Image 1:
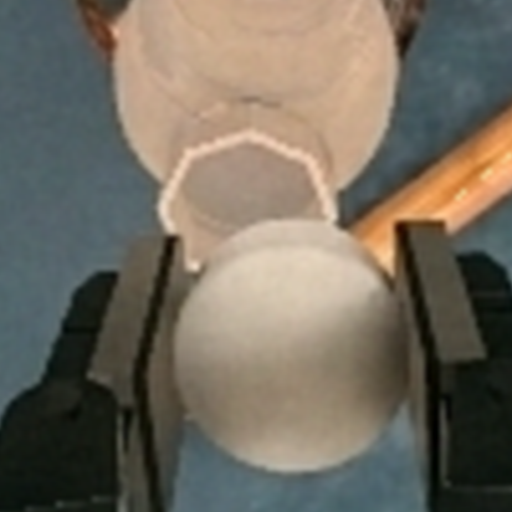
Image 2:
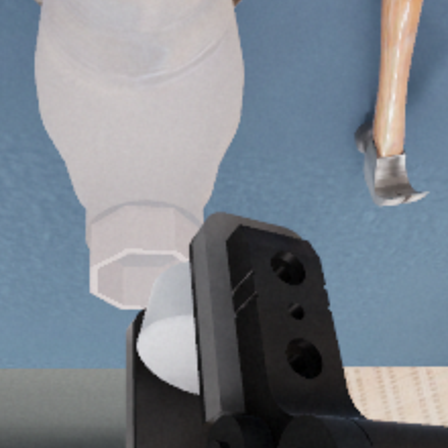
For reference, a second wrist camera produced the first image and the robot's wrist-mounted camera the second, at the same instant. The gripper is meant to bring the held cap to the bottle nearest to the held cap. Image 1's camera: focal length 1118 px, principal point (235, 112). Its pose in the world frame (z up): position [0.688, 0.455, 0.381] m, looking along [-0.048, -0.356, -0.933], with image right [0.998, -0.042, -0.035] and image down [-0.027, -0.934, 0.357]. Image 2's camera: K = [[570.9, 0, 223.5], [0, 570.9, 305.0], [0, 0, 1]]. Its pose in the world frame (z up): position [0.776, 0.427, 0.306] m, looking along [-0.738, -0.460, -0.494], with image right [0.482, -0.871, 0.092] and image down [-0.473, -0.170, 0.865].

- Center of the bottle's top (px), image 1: (247, 213)
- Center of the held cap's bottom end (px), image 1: (292, 326)
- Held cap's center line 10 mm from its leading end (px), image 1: (291, 349)
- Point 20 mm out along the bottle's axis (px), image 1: (242, 284)
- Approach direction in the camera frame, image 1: [0.03, -0.36, 0.93]
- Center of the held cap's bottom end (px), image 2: (223, 306)
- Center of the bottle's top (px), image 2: (146, 282)
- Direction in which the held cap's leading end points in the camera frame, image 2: [0.14, -0.80, 0.58]
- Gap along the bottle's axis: 6.4 mm
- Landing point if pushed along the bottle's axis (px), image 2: (220, 280)
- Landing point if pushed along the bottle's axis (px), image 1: (292, 302)
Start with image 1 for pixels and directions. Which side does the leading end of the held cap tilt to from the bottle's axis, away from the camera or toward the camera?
Away
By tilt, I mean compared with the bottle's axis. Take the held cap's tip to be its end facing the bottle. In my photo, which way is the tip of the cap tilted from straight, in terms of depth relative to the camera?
Away from the camera
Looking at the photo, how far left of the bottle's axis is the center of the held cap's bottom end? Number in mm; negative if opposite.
-6.5
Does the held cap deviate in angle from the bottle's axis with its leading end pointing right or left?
Right
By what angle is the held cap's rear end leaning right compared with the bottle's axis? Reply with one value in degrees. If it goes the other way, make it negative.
-2
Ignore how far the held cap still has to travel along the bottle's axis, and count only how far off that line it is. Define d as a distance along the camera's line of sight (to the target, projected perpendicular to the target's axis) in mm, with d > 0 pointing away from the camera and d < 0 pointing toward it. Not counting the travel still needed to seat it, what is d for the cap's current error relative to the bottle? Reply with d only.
14.2
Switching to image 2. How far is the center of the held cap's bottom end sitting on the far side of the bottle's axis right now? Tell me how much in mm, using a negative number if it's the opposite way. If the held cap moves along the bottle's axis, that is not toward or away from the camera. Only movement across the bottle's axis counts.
1.4
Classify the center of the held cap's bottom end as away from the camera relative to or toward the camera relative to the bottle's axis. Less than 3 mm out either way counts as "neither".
neither
